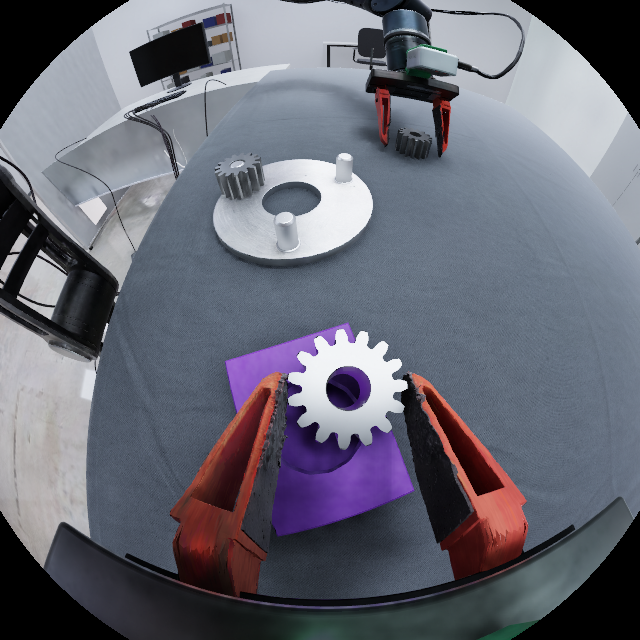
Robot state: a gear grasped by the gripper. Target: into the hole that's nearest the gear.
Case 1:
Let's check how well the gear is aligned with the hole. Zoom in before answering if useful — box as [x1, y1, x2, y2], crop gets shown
[200, 260, 480, 540]
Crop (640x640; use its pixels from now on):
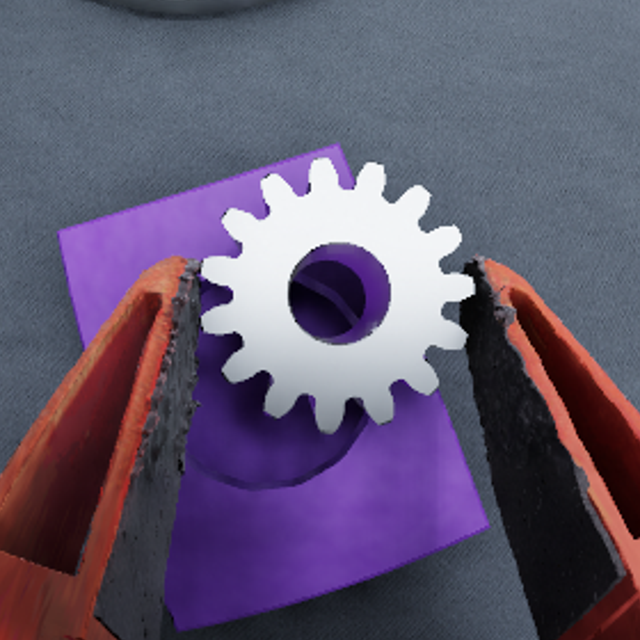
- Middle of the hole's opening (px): (260, 377)
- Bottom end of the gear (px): (326, 298)
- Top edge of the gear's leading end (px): (324, 190)
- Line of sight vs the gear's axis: 5 degrees
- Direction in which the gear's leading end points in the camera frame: [0.01, 0.30, 0.95]
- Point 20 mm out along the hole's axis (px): (255, 374)

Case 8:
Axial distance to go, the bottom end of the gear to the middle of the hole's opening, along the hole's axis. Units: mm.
Hard to tell from nearly end-on: probably 0 to 10 mm. A look from the side would settle it.
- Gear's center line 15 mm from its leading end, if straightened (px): (333, 284)
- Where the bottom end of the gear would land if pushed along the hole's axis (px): (324, 303)

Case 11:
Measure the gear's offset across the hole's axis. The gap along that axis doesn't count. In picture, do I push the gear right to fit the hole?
No

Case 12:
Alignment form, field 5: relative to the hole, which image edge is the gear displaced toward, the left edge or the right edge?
Right edge

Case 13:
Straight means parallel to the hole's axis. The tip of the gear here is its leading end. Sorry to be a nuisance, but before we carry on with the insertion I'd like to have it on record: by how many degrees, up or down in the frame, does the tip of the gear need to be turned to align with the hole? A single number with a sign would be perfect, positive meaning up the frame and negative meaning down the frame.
-8°

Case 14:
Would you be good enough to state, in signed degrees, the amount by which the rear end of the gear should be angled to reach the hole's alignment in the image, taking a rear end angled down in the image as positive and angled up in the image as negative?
-8°

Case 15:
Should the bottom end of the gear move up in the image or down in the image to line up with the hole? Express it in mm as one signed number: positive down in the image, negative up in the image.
15
